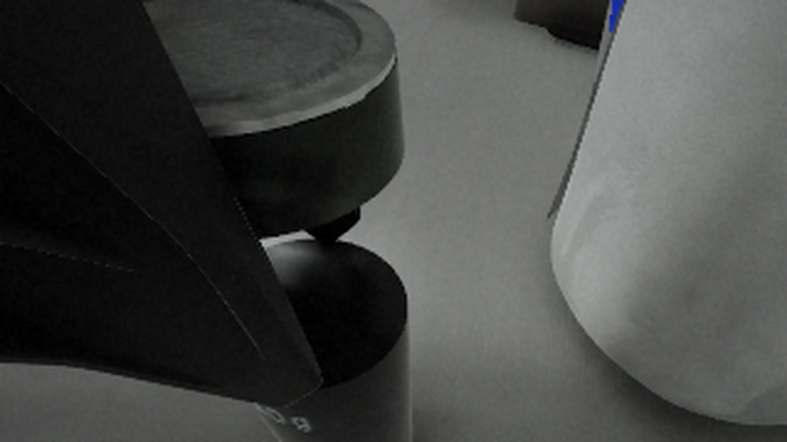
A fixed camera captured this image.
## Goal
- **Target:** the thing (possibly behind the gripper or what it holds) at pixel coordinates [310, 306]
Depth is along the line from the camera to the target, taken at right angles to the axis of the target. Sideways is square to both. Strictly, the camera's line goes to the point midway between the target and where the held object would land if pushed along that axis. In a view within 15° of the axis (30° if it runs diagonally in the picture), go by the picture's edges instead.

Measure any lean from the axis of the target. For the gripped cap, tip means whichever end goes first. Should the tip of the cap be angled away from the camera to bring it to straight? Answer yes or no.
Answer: yes
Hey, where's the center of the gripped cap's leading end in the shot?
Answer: (256, 143)
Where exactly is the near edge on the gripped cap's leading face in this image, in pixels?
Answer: (288, 234)
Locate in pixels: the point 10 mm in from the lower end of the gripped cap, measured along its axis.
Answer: (225, 61)
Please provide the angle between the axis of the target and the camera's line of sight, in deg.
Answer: 40°
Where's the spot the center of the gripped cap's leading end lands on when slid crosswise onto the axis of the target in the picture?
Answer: (253, 143)
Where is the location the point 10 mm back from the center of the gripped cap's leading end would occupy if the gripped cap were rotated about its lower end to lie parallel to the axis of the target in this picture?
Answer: (229, 63)
